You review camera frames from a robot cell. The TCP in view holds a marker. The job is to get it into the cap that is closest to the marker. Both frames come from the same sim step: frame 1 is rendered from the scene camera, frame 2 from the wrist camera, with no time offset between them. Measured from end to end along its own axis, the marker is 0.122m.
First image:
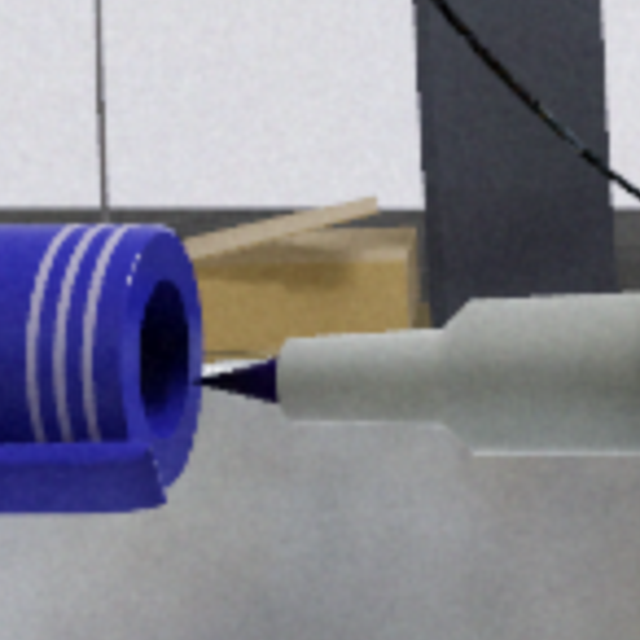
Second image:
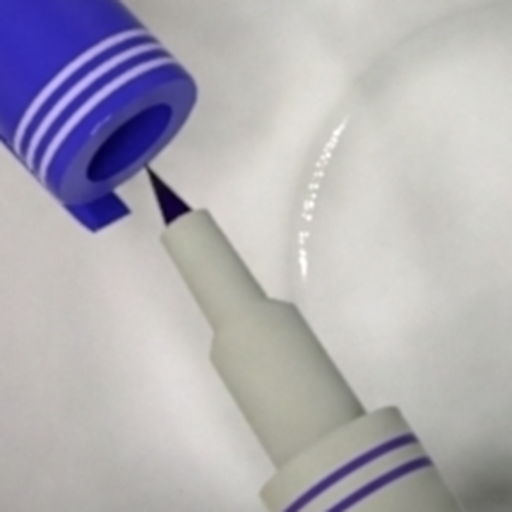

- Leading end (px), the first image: (186, 381)
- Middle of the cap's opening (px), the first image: (164, 359)
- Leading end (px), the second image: (142, 160)
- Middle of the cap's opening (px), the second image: (129, 142)
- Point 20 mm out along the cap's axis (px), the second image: (259, 288)
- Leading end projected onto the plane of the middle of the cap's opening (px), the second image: (131, 147)
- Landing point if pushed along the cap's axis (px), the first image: (162, 380)
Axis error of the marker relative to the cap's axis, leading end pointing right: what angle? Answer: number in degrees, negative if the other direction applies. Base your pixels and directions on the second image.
8.7
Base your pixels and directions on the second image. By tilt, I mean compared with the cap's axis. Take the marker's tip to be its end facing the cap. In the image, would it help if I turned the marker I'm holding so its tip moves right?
No
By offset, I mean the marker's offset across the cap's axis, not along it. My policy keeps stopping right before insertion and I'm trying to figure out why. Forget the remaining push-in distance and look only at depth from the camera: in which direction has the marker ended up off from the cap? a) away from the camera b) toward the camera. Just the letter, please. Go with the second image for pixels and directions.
a
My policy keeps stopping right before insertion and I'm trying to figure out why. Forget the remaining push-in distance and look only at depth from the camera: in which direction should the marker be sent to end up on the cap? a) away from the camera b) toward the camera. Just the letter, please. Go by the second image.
b
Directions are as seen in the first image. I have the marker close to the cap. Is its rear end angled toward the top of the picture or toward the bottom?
Top
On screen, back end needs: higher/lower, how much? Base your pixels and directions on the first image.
Lower, 2.1°
